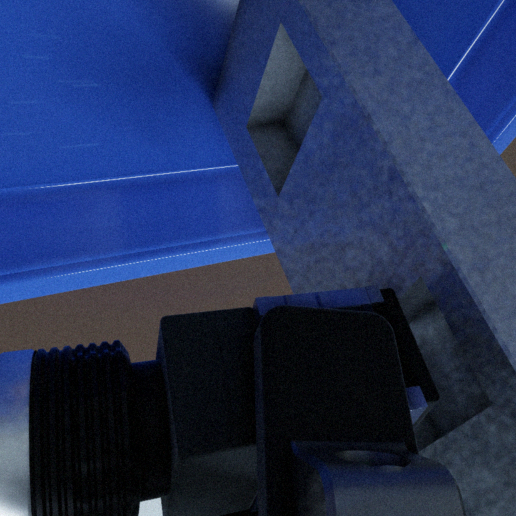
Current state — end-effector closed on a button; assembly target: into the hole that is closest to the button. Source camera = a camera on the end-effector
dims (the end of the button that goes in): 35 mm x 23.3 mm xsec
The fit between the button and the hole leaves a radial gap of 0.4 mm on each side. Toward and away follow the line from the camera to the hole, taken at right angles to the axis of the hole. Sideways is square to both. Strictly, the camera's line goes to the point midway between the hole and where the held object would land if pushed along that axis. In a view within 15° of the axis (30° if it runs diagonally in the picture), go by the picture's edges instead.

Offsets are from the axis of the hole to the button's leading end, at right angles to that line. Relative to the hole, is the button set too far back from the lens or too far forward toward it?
Too far back from the lens, 2 mm.
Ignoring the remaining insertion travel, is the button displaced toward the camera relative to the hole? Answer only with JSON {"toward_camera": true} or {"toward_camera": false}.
{"toward_camera": false}
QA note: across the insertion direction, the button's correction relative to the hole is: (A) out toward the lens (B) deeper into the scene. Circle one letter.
A
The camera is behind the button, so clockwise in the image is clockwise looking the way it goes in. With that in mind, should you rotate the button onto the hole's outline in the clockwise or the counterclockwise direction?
Rotate it in the clockwise direction.
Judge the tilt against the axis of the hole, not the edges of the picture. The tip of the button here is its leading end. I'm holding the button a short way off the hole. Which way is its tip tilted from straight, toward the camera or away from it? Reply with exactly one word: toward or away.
toward
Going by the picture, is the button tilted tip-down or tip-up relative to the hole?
tip-down
